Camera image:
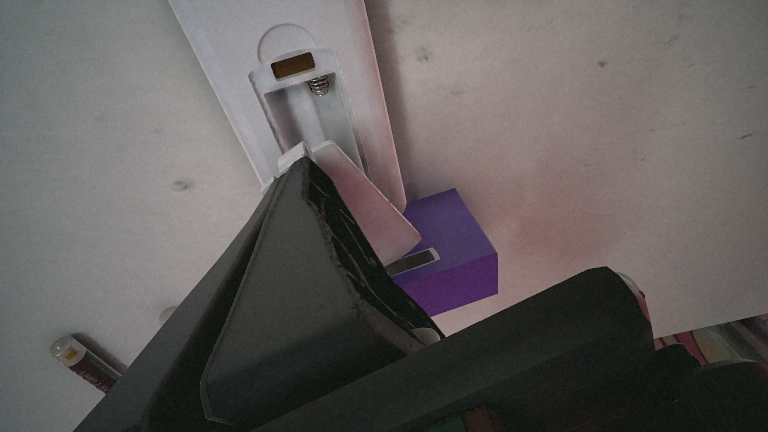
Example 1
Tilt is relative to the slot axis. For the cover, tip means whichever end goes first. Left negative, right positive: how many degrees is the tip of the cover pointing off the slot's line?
20°
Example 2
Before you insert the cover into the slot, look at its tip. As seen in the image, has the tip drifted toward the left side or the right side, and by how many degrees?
The right side, 20 degrees
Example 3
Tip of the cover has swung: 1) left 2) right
2
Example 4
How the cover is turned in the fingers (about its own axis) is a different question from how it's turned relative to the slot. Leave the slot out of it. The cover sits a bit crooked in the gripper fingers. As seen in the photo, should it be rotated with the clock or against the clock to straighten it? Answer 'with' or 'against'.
with
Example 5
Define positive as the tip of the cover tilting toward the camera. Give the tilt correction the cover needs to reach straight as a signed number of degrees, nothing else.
8
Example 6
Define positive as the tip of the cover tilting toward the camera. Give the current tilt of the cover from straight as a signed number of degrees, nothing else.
-8
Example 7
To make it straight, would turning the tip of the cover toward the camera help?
Yes
